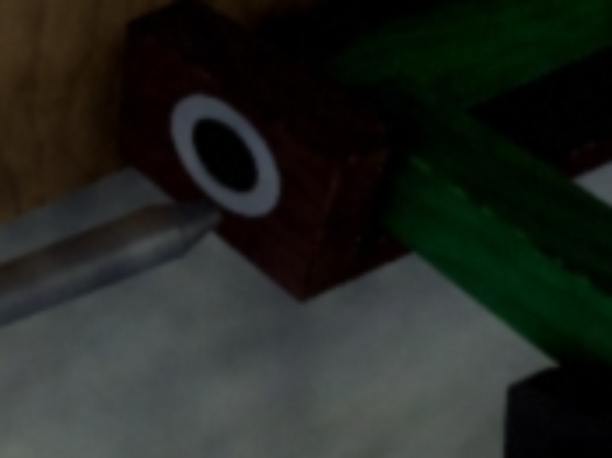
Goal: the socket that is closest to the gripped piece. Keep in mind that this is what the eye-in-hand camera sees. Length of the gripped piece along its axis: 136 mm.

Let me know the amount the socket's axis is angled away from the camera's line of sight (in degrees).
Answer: 59.3
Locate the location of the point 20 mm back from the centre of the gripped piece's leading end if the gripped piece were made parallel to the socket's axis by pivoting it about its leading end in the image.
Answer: [97, 264]
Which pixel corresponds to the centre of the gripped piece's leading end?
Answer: [215, 211]
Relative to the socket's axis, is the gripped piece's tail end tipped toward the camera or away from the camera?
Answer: away
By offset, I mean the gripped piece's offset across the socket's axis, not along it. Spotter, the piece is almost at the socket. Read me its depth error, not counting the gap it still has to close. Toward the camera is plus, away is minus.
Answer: +3 mm
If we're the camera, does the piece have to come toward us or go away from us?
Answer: away from us
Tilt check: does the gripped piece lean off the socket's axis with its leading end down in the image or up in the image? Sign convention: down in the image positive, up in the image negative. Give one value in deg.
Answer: 2.6
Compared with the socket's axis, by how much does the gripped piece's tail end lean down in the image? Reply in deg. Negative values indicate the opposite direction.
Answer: -2.6
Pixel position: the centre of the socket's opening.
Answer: [223, 154]
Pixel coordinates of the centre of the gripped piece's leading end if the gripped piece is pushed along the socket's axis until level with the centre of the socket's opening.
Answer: [261, 191]
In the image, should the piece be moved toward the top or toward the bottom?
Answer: Top
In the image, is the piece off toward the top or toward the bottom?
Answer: Bottom
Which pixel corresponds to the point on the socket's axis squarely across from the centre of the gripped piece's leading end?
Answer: [179, 174]
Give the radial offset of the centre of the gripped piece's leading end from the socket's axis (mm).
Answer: 8
